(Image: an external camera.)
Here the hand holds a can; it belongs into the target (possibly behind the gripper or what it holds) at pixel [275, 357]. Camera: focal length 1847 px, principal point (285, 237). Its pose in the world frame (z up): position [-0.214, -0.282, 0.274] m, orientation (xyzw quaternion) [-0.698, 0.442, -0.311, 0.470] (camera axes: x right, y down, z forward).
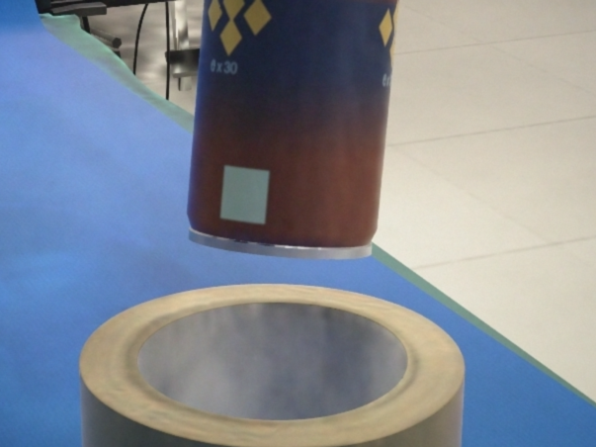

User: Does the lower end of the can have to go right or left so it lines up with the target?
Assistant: Left
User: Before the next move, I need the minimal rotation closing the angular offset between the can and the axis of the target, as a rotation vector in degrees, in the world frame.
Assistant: [2, -15, 0]
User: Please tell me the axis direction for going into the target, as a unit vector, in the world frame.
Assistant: [0.00, 0.00, -1.00]
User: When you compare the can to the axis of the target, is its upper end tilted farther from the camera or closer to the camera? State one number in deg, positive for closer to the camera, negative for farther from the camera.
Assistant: -15
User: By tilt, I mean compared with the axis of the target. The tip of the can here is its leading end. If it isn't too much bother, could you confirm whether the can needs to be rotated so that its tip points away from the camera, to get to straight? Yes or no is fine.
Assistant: Yes
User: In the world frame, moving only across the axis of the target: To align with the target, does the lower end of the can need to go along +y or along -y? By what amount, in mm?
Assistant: 0.7 mm +y
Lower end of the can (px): (279, 245)
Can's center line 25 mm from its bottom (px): (287, 154)
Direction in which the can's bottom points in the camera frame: [-0.09, 0.99, 0.12]
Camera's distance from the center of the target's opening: 52.0 cm
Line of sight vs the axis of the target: 65°
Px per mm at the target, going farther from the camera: 1.5
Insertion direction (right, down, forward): [-0.02, 0.93, 0.37]
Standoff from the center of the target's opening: 33.9 mm
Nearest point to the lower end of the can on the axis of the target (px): (277, 244)
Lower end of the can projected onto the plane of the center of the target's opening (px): (277, 357)
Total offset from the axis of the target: 0.8 mm
